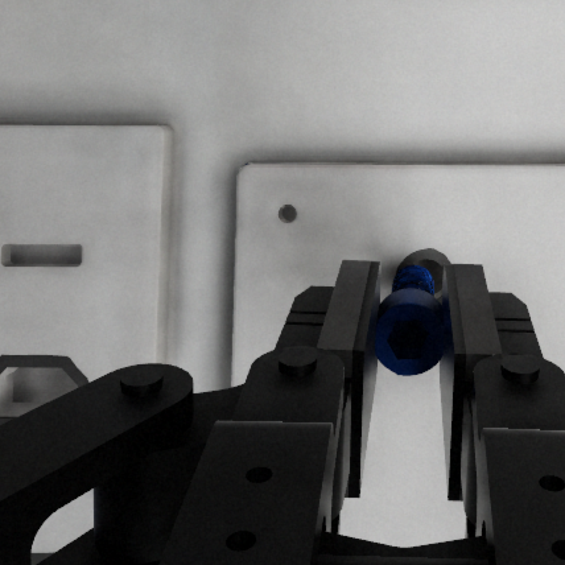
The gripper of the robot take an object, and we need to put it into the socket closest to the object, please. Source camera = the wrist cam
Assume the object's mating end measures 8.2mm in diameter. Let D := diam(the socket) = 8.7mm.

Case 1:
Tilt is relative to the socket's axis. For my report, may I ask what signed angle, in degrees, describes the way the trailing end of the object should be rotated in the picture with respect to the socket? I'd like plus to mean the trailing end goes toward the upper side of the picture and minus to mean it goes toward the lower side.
+11°
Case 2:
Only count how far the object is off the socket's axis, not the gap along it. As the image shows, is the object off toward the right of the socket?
No
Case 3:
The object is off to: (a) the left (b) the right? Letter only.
a
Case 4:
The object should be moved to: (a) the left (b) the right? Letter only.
b
